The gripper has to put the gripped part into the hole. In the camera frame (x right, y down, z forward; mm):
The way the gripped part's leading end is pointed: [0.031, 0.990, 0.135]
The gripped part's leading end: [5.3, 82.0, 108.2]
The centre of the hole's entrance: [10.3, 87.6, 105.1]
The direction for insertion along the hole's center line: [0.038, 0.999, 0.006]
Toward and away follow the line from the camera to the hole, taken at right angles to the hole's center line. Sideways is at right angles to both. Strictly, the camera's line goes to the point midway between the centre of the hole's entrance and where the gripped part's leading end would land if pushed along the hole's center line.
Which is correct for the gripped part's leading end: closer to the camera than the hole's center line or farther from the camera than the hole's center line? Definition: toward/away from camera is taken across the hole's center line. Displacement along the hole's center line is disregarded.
Farther
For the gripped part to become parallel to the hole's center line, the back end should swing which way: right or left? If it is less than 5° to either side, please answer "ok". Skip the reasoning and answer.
ok
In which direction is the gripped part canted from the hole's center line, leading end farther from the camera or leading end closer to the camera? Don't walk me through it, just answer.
Farther
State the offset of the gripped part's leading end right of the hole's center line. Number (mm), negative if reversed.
-5.0
